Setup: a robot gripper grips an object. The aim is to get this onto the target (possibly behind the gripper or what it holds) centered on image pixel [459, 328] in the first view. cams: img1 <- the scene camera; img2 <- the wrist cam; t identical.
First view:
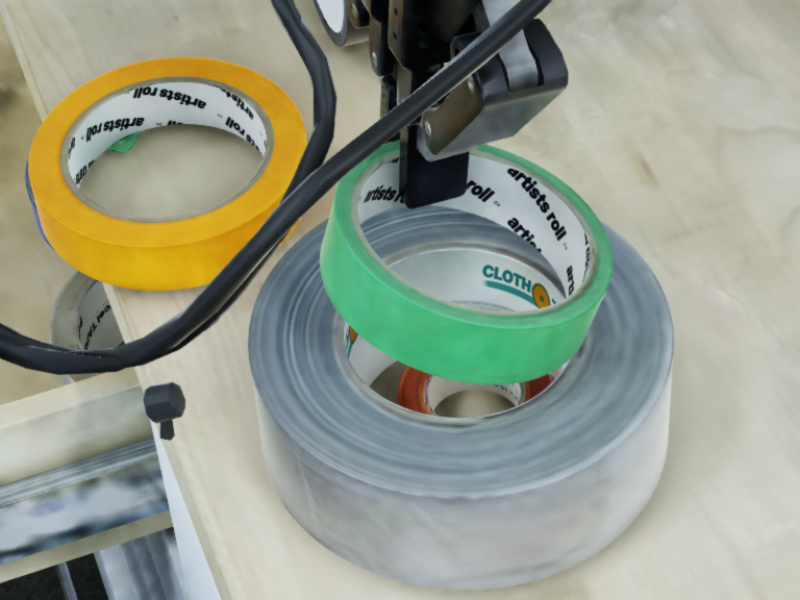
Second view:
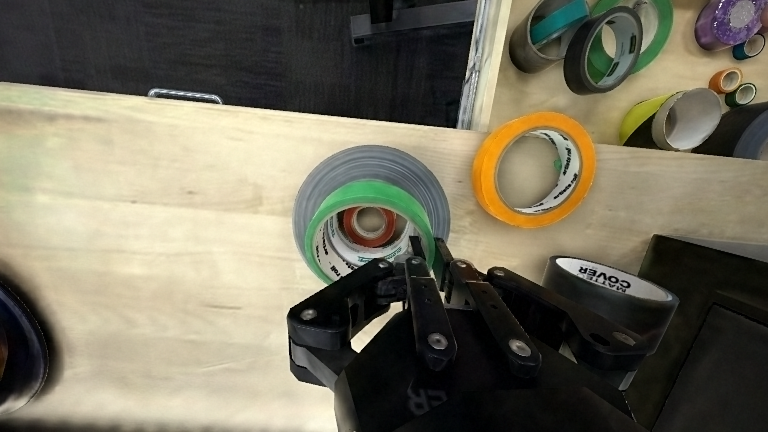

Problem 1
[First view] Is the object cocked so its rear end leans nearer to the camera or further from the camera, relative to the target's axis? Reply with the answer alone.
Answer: further

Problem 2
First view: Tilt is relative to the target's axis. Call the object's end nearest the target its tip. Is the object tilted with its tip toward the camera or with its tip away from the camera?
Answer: It's tilted 6° with its tip toward the camera.

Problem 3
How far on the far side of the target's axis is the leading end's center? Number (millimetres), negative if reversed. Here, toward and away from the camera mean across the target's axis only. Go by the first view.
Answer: 1.7

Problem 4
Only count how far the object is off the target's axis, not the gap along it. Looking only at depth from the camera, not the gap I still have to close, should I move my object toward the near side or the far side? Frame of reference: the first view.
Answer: Toward the near side.

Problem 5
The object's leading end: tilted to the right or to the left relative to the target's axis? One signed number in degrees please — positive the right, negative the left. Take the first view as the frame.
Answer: -16

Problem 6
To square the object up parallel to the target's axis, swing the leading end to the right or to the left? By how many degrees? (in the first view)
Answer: 16° right
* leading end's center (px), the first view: (454, 284)
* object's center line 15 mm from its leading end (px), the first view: (466, 250)
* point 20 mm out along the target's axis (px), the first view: (458, 286)
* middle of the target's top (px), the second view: (371, 227)
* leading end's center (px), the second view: (372, 234)
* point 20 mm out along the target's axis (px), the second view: (369, 234)
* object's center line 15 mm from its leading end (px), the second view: (370, 245)
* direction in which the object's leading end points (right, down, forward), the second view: [0.04, -0.50, 0.87]
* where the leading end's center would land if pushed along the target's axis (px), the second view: (373, 227)
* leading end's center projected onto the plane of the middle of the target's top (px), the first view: (456, 324)

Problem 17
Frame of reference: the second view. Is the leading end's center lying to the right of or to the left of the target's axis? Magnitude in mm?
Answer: 1.9 mm right

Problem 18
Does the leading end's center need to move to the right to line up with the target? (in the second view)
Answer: no
